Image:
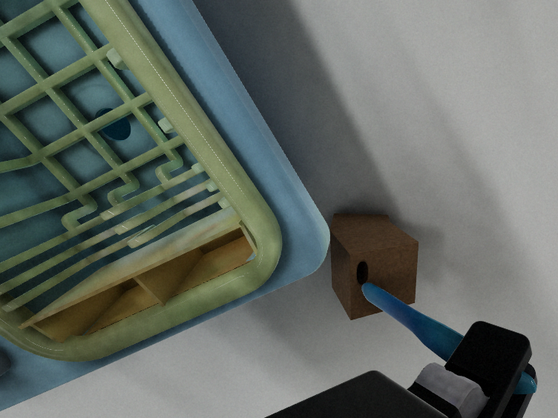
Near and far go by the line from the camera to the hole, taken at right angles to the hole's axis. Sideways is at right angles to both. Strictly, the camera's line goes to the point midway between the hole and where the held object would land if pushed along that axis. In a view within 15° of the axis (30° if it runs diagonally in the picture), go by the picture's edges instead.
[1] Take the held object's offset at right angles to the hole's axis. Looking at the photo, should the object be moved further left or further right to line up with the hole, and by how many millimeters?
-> Further right, 5 mm
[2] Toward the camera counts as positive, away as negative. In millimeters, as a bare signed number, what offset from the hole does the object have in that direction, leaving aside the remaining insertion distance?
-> -4
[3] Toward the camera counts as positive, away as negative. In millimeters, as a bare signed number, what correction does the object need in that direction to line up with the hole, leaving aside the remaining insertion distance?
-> 4
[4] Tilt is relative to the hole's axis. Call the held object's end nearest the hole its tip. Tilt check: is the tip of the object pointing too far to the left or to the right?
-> left
